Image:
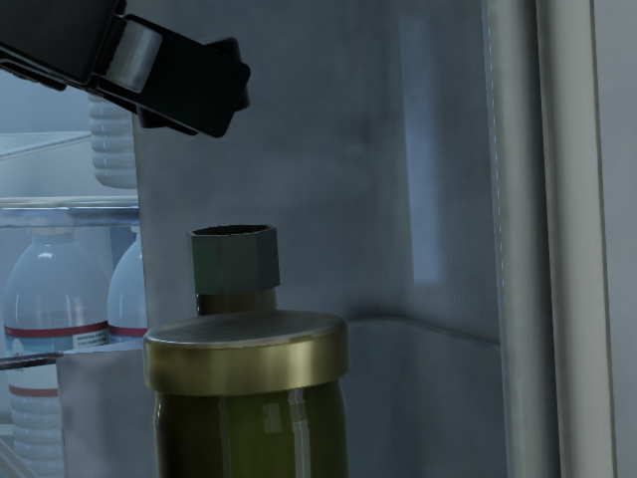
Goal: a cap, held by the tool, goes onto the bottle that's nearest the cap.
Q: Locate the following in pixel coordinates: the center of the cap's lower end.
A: (195, 117)
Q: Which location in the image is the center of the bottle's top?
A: (230, 229)
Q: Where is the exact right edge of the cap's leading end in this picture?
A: (251, 106)
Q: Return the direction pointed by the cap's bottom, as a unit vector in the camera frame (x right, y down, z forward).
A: [0.18, 0.97, 0.14]
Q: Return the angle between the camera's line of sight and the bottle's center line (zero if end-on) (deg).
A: 84 degrees
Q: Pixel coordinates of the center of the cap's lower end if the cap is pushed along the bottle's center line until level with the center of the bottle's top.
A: (203, 231)
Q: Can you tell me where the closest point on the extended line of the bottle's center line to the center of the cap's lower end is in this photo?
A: (223, 115)
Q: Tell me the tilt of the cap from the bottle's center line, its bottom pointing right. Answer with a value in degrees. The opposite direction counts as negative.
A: 7
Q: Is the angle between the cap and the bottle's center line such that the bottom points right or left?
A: Right
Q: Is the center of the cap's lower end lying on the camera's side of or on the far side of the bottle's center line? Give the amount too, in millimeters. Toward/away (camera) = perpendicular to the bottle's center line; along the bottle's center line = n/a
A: Hard to tell from this view: somewhere between 8.0 mm to the camera's side and 3.0 mm to the far side. A closer look or another angle would help.
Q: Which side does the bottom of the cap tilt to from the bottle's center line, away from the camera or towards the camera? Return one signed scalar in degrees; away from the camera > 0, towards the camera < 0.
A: 1
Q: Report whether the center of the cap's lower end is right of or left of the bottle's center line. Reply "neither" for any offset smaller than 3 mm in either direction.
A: Left
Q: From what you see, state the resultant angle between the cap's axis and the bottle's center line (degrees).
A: 7 degrees
